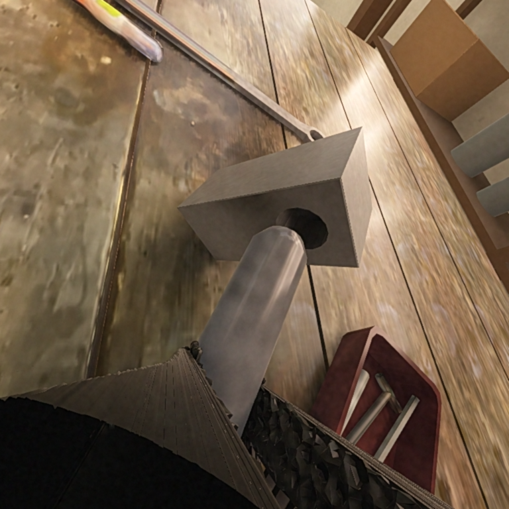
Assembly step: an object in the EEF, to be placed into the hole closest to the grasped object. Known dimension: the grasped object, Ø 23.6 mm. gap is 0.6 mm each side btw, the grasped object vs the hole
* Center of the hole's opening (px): [300, 230]
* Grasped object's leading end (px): [285, 236]
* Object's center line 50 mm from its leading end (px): [230, 358]
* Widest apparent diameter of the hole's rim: 55 px
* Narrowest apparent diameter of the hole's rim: 39 px
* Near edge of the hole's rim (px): [311, 211]
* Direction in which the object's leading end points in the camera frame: [0.41, -0.82, 0.41]
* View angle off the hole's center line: 45°
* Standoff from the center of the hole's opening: 12.7 mm
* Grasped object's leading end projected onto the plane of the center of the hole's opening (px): [295, 217]
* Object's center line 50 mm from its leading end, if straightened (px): [223, 351]

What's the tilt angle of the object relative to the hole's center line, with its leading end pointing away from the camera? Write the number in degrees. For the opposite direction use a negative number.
-10

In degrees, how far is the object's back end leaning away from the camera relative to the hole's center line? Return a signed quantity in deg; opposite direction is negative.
10

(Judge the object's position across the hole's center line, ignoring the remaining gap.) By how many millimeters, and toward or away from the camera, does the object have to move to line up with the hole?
5.4 mm away from the camera.

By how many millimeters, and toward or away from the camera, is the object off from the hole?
5.4 mm toward the camera.
